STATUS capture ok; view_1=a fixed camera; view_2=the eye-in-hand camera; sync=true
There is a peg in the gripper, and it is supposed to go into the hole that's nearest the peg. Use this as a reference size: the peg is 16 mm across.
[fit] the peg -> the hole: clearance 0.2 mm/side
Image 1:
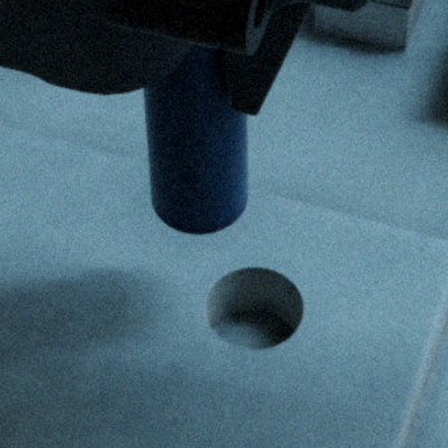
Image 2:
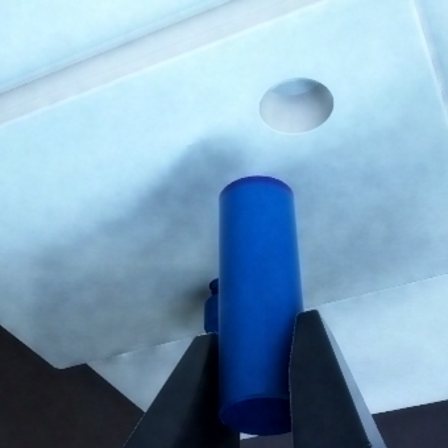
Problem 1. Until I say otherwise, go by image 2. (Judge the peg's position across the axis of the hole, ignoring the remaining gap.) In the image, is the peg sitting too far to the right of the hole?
No
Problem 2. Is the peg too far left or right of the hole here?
left
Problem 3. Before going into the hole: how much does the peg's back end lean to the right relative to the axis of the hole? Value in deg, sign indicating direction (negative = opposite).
-1
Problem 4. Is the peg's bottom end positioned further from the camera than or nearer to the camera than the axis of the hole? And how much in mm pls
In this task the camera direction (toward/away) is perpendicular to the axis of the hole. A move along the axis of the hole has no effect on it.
further, 1.0 mm
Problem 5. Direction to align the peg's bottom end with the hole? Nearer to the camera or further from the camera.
nearer
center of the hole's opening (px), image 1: [254, 307]
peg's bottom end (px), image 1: [199, 196]
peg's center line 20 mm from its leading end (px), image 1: [196, 122]
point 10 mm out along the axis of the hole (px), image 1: [254, 275]
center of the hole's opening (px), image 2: [296, 107]
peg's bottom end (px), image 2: [256, 199]
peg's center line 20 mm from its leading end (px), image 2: [259, 277]
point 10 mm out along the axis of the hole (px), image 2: [299, 138]
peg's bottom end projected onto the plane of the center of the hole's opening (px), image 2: [250, 115]
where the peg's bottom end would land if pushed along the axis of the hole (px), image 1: [201, 282]
